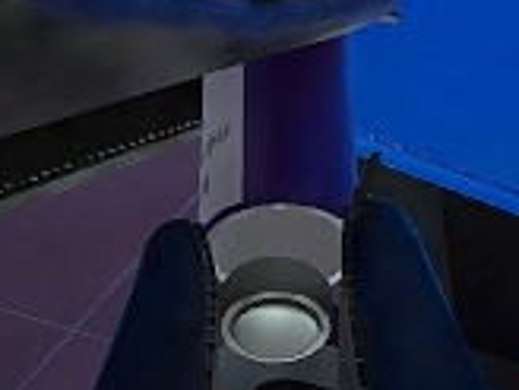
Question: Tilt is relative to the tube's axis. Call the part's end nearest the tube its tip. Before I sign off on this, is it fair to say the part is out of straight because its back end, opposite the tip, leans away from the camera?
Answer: No

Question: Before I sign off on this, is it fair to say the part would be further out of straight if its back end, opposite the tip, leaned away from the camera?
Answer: No

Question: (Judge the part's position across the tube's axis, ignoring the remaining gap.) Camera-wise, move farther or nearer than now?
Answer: Nearer
